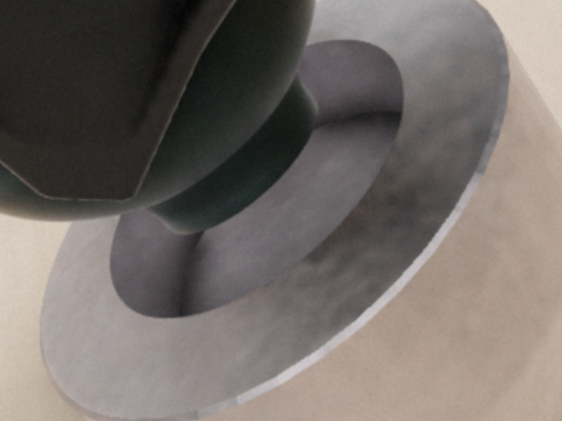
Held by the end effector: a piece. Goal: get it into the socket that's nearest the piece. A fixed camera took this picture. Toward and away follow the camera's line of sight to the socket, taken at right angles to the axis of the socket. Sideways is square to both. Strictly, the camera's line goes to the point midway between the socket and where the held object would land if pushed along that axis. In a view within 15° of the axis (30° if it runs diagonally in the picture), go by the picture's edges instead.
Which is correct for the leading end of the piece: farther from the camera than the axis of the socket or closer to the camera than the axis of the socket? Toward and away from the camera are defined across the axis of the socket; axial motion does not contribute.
Closer

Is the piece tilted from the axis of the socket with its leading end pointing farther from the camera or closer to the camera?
Closer

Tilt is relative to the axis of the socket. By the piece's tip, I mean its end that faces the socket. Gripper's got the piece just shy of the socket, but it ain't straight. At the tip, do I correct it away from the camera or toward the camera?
Away
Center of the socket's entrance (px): (245, 163)
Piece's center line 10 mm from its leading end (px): (202, 118)
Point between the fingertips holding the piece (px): (81, 178)
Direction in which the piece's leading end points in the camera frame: [0.61, 0.71, 0.35]
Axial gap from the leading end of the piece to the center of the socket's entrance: 4.8 mm
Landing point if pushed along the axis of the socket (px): (254, 176)
